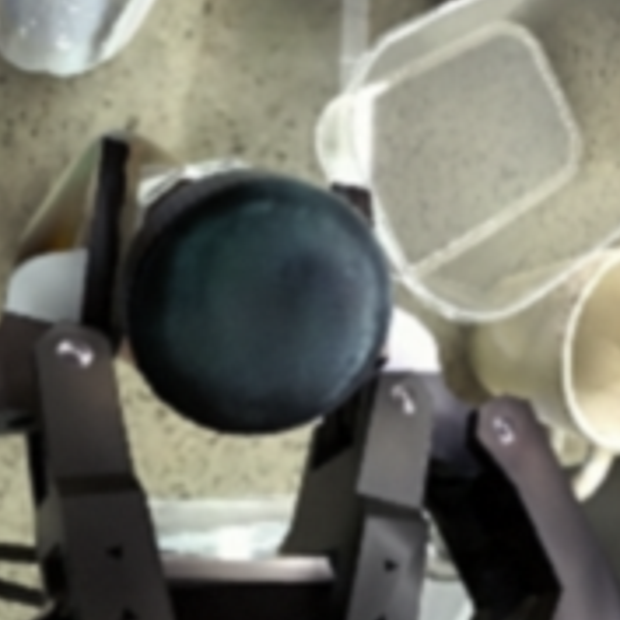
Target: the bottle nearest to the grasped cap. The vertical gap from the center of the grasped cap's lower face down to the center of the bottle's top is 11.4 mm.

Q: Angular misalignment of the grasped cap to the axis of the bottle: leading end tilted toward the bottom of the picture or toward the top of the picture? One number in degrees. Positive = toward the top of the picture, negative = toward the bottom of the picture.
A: 12.9
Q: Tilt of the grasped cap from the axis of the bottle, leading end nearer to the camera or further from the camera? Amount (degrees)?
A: 1.4° further
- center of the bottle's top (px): (224, 257)
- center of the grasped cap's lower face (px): (245, 289)
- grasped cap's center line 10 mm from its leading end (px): (260, 307)
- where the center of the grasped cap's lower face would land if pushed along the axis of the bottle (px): (226, 286)
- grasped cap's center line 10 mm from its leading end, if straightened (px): (264, 293)
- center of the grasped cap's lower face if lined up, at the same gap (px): (243, 258)
